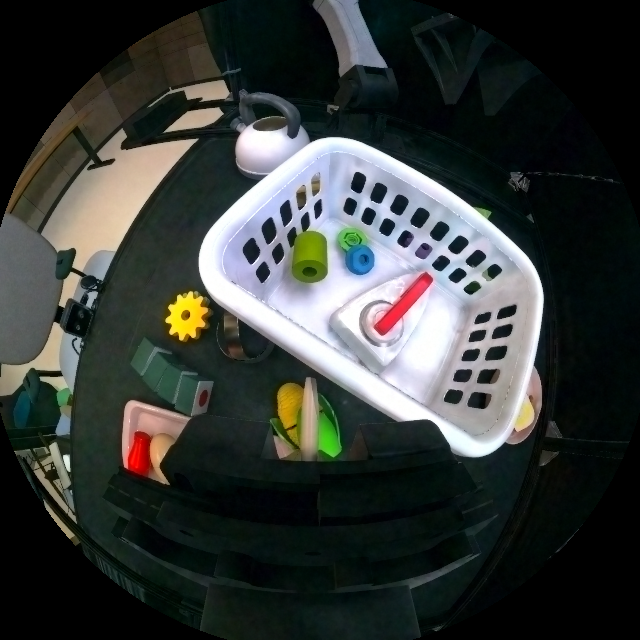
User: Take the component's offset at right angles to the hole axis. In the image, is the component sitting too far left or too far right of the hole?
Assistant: Right

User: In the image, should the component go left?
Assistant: Yes

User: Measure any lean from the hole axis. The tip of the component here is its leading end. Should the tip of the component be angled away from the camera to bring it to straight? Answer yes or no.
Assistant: yes

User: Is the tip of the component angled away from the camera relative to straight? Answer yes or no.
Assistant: no

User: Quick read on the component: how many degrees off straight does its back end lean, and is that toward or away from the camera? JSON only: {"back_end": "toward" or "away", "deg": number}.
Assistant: {"back_end": "away", "deg": 11}

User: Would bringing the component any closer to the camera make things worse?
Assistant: Yes
